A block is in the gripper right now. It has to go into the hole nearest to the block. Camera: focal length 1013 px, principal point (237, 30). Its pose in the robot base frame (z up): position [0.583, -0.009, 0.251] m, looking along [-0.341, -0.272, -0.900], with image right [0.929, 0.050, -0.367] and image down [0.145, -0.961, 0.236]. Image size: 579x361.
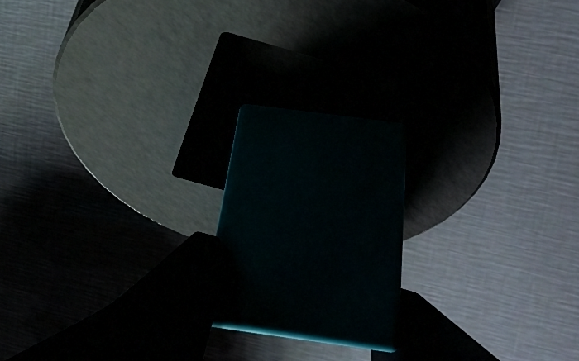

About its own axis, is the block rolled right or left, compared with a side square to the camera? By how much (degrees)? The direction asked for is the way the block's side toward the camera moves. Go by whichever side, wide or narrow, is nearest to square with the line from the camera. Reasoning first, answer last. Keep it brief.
Across its leading end, its midline runs from (238, 168) to (393, 188)
Square to the camera, that would run from (238, 169) to (393, 188)
So it's rolled about 0°
Answer: 0°

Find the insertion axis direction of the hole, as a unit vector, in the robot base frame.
[-0.21, 0.47, -0.86]

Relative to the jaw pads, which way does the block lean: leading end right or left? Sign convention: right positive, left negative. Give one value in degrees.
-1

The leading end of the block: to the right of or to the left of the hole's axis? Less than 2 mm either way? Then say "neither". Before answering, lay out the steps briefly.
Leading end at (315, 178), hole at (270, 130)
Gap along the axis ≈ 4.3 mm
Pushed straight in, it lands at (317, 160)
Its miss has a component of 50.2 px right
Scale that way ≈ 5.42 px/mm
Offset = 50.2 / 5.42 = 9.3 mm
Answer: right

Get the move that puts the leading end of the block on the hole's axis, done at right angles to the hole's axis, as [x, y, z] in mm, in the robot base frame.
[-7.7, 6.5, 5.5]

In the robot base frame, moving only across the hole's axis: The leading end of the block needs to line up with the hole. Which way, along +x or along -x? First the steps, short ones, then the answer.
Move right ≈ -9.3 mm, along [0.96, -0.05, -0.27]
Move to the far side ≈ -6.8 mm, along [-0.17, -0.88, -0.44]
x: -9.3 × 0.96 + -6.8 × -0.17 = -7.8 mm
Answer: -x

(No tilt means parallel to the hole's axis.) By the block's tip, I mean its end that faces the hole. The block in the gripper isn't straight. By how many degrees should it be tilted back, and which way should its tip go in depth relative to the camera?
4°, tip away from the camera

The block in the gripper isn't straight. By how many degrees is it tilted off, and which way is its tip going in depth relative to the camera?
4°, tip toward the camera

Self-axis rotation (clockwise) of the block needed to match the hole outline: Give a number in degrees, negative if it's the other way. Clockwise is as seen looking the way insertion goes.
13

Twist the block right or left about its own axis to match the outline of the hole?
right

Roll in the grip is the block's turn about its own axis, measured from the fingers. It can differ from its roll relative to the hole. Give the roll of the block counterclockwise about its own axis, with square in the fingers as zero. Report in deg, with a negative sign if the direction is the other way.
14

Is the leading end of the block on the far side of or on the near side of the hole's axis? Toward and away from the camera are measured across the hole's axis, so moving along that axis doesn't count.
far side

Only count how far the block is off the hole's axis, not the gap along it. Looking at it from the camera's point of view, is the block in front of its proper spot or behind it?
behind
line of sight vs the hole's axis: 49°
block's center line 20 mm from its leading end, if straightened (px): (305, 271)
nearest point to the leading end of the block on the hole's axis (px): (267, 148)
